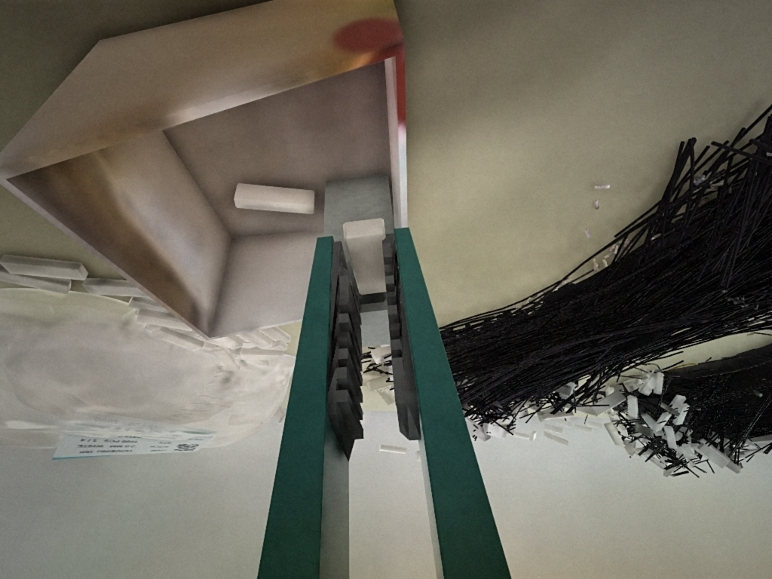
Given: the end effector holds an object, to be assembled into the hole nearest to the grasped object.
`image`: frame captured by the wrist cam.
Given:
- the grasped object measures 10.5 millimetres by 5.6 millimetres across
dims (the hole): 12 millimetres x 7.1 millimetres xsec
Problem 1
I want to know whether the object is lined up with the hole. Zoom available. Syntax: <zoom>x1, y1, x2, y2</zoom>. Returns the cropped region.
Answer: <zoom>310, 180, 470, 340</zoom>
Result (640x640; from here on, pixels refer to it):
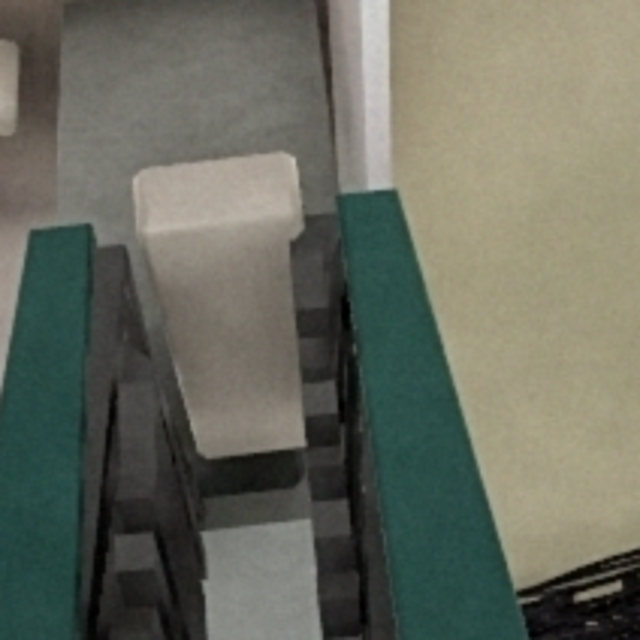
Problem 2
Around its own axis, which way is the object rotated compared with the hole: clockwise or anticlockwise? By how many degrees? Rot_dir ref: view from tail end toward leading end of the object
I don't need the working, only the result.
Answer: 1° anticlockwise
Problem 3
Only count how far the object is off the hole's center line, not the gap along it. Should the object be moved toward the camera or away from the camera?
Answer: toward the camera
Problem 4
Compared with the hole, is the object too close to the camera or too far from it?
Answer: Too far
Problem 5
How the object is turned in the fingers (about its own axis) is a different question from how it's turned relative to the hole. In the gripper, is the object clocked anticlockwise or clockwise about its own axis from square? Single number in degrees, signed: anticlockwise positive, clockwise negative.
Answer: 1
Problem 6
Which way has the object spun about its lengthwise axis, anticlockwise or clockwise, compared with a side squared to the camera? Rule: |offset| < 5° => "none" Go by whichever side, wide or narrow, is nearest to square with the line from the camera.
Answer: none
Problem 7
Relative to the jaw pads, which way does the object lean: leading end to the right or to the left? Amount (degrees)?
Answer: 0°
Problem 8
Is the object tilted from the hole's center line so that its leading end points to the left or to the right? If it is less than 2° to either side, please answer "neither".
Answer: neither
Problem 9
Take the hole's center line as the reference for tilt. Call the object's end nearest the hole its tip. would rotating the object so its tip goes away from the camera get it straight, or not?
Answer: no
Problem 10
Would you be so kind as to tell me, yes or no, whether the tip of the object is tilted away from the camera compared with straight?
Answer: Yes
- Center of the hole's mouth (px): (232, 458)
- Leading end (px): (259, 426)
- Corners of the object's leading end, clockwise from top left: (195, 404), (317, 389), (325, 447), (200, 463)
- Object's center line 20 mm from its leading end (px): (235, 295)
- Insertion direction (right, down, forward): [0.08, 0.53, 0.84]
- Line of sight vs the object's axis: 28°
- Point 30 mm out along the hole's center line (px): (171, 219)
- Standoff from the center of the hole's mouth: 1 mm
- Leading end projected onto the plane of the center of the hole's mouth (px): (261, 433)
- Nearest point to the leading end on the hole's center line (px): (230, 451)
